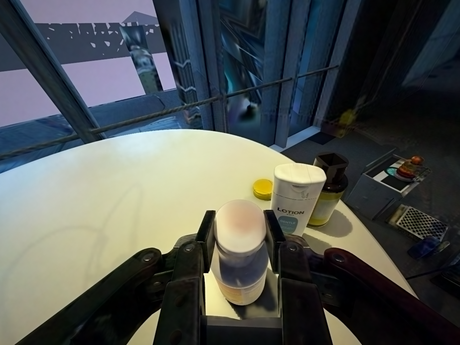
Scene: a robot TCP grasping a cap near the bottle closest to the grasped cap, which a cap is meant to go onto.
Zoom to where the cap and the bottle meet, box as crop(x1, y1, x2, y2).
crop(180, 200, 280, 300)
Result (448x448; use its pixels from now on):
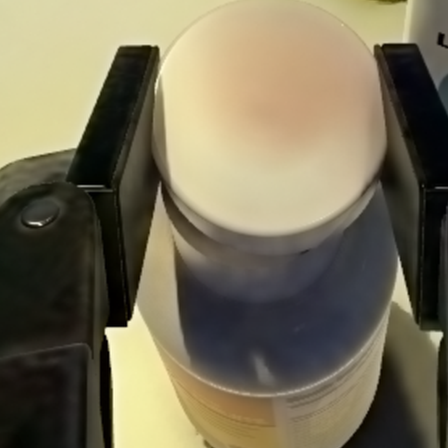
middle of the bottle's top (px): (252, 168)
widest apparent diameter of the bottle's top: 187 px
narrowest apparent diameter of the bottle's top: 178 px
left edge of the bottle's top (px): (159, 177)
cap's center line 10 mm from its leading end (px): (267, 107)
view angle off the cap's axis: 19.6°
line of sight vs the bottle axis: 27.7°
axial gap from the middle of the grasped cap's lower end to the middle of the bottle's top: 13.0 mm
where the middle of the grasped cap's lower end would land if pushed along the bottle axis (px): (272, 166)
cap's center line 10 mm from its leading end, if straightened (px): (266, 96)
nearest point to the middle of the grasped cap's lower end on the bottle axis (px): (248, 131)
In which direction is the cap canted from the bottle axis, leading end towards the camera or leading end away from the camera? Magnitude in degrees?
10.8° away
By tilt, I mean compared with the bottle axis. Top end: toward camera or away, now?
toward
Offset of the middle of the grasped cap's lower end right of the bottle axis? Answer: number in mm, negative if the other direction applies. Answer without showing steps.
+3.7
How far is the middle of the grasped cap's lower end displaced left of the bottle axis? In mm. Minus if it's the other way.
-3.7
